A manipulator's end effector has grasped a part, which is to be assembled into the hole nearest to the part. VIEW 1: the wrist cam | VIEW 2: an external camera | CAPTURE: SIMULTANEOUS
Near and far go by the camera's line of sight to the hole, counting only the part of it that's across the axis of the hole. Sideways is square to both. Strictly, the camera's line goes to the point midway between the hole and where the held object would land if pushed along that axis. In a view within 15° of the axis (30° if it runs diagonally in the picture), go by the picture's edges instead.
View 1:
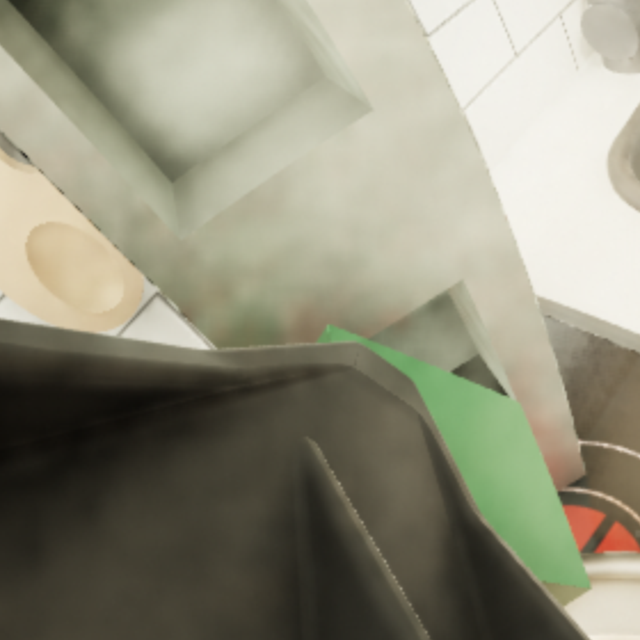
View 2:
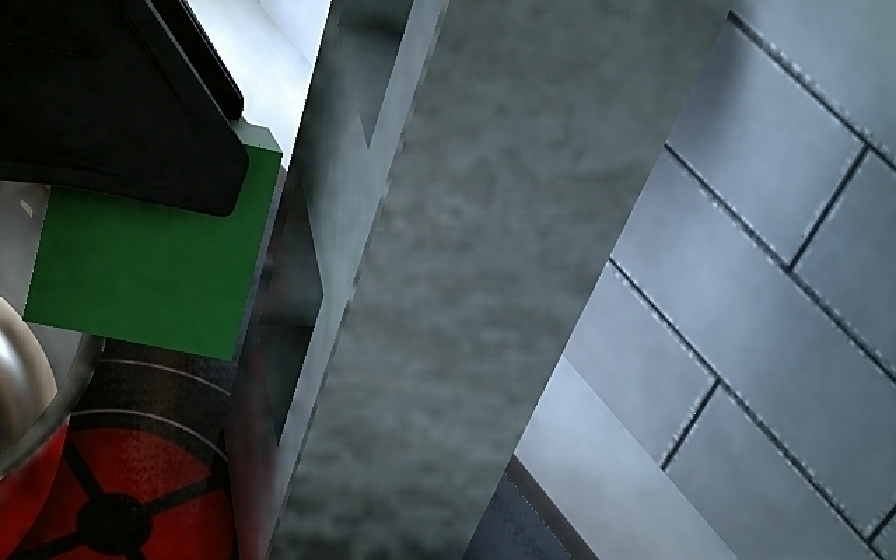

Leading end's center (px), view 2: (250, 240)
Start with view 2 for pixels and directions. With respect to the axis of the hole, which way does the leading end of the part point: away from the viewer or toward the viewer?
Toward
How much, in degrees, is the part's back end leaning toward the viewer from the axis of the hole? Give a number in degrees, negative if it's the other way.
-3
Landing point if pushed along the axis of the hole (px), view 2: (294, 242)
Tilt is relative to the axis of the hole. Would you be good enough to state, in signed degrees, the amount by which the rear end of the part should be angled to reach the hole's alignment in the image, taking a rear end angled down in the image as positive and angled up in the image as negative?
+10°
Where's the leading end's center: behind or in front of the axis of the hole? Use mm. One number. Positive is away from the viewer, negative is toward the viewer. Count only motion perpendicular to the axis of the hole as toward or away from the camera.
-3.0
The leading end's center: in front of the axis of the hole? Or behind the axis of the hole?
In front
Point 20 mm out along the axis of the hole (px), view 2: (182, 308)
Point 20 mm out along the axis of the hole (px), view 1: (473, 478)
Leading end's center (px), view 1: (389, 419)
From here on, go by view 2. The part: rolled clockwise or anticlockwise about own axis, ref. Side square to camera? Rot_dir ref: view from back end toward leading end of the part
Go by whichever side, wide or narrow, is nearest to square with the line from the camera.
Clockwise
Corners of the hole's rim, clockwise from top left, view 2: (299, 170), (324, 295), (277, 448), (258, 324)
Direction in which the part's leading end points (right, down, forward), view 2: [0.94, 0.20, 0.27]
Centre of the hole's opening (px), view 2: (288, 311)
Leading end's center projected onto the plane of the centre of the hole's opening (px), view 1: (373, 388)
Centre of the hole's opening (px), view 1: (429, 399)
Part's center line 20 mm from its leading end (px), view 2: (142, 217)
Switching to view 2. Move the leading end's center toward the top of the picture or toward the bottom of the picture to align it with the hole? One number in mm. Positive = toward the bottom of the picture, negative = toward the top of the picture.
12.9
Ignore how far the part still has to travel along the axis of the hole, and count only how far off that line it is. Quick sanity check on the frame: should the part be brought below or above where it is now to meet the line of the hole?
Below
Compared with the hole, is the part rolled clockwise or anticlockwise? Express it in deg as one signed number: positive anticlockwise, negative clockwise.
31
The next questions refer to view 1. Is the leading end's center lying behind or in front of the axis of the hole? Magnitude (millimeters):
10.5 mm in front
